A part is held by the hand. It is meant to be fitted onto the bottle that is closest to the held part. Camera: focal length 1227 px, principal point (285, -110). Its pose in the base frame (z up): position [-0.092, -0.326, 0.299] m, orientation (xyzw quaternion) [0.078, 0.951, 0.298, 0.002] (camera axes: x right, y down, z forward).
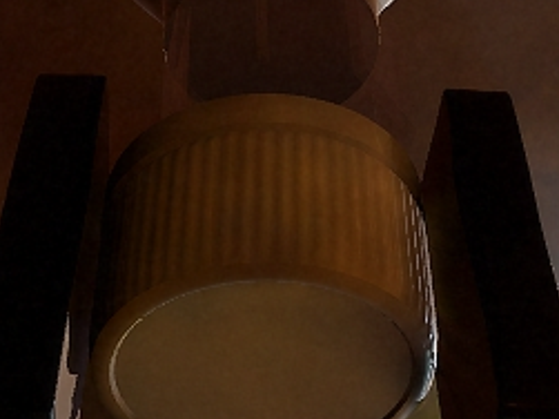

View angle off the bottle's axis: 47°
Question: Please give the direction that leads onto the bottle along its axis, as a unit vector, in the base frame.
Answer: [0.00, 0.00, -1.00]
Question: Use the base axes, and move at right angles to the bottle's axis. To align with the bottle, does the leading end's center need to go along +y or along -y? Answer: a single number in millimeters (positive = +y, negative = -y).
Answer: -2.7
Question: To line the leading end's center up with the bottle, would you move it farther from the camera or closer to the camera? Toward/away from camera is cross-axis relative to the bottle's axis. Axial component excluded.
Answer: Closer
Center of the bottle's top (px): (285, 151)
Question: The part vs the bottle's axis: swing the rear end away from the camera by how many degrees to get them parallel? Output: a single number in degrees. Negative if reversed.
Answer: -1
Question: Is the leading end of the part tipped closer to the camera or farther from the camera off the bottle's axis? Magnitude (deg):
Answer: 1° closer
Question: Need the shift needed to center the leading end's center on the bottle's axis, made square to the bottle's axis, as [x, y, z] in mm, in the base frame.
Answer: [-2.9, -2.7, 0.0]
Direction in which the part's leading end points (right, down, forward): [-0.02, -0.58, 0.81]
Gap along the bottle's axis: 4.8 mm
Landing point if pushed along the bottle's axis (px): (262, 172)
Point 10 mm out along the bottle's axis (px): (289, 226)
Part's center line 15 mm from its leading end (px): (264, 332)
